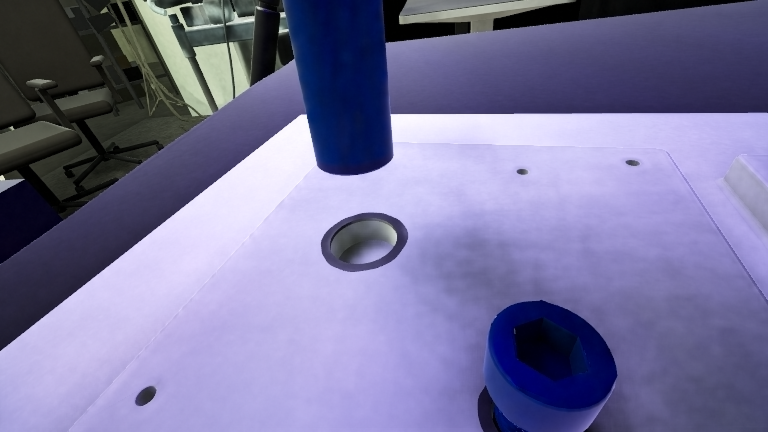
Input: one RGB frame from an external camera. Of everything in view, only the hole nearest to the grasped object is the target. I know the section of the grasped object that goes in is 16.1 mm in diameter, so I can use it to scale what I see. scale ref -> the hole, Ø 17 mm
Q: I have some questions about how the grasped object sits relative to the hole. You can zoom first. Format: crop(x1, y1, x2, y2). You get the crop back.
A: crop(160, 0, 540, 380)
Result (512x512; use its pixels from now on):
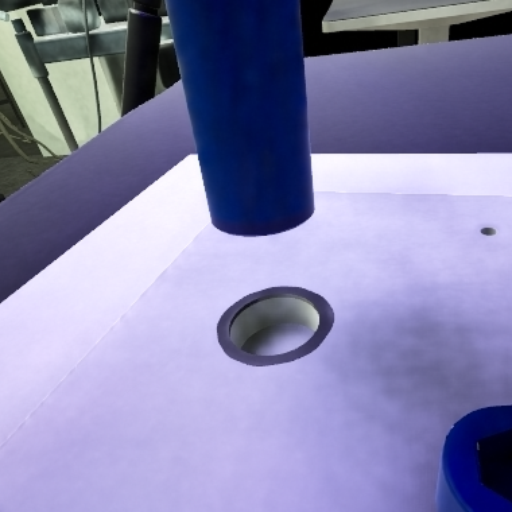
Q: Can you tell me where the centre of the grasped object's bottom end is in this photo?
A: (263, 215)
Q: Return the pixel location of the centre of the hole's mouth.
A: (273, 322)
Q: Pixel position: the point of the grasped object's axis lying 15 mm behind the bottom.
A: (249, 113)
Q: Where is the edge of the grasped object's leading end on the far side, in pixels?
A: (258, 197)
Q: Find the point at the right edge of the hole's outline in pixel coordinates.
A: (318, 312)
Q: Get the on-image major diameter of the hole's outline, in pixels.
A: 91
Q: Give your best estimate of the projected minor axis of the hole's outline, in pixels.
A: 60
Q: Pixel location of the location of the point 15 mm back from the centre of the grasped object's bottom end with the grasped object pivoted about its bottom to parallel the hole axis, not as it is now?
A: (243, 116)
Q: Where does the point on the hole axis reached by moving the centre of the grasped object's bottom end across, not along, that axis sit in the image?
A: (249, 215)
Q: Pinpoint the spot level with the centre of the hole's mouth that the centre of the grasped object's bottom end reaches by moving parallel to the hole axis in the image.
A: (285, 322)
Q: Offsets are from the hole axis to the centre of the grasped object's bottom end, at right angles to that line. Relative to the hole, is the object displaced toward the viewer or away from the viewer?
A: Toward the viewer
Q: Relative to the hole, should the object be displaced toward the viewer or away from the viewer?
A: Away from the viewer
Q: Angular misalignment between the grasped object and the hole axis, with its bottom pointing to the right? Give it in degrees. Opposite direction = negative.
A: -3
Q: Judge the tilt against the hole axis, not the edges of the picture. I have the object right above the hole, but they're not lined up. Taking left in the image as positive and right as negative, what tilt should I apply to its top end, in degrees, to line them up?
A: 3°
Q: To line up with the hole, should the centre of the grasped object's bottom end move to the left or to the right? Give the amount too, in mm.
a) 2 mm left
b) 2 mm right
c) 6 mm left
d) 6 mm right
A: a
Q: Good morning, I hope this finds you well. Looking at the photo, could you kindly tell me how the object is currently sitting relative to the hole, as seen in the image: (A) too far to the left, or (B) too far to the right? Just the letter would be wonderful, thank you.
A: B
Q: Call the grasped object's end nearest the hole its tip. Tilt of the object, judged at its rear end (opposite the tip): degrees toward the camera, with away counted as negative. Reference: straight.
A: -5°
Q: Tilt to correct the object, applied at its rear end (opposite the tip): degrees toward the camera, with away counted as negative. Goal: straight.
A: 5°
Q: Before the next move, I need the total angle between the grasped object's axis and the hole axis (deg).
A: 6
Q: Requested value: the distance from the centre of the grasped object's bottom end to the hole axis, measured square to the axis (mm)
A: 2
